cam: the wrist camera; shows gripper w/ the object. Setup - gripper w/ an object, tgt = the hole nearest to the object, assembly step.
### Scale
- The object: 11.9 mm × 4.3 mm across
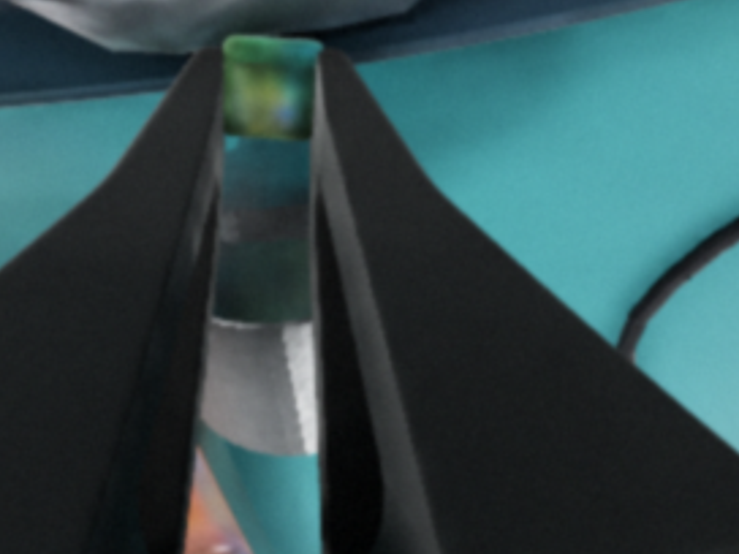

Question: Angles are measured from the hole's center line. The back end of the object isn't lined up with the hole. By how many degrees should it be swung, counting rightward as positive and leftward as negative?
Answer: -11°

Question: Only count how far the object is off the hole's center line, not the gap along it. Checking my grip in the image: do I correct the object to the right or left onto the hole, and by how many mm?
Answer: Left, 1.2 mm

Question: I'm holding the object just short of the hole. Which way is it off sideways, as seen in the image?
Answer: Right.

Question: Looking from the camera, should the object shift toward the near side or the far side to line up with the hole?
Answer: Near side
